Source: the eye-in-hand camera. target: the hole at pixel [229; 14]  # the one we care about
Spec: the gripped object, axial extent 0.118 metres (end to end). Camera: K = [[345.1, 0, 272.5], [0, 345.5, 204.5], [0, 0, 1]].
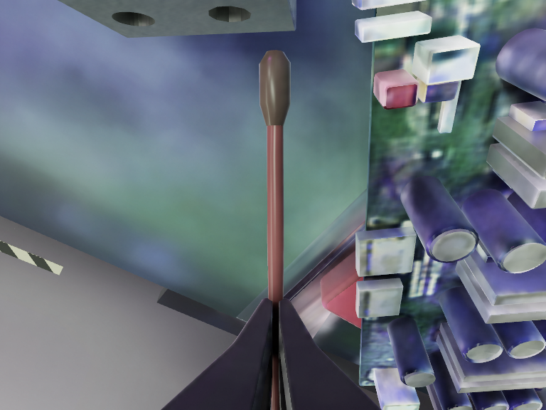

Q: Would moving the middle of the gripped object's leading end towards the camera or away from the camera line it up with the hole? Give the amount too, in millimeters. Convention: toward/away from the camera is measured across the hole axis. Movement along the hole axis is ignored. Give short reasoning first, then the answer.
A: Leading end at [274, 52], hole at [229, 14]
Gap along the axis ≈ 10.4 mm
Pushed straight in, it lands at [274, 12]
Its miss has a component of 3.5 px towards the camera
Scale that way ≈ 1.34 px/mm
Offset = 3.5 / 1.34 = 2.6 mm
Answer: Away, 2.6 mm
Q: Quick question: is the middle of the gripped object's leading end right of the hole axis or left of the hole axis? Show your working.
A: Leading end at [274, 52], hole at [229, 14]
Gap along the axis ≈ 10.4 mm
Pushed straight in, it lands at [274, 12]
Its miss has a component of 45.0 px right
Scale that way ≈ 3.62 px/mm
Offset = 45.0 / 3.62 = 12.4 mm
Answer: Right
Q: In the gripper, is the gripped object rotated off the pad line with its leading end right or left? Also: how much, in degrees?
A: 0°
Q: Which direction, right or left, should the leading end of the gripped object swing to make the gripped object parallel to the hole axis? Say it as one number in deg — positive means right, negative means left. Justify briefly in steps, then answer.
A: Leading end at [274, 52]
50 mm back along its center line: [275, 227]
If it were straight, that would be at [274, 226]
The difference has a component of 1.2 px right
At about 3.28 px/mm, that's 1.2 / 3.28 = 0.4 mm
Its rear end leans asin(0.4 / 50) = 0° that way
Answer: 0
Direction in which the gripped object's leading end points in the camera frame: [-0.01, -0.98, -0.17]
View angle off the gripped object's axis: 76°
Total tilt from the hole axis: 0°
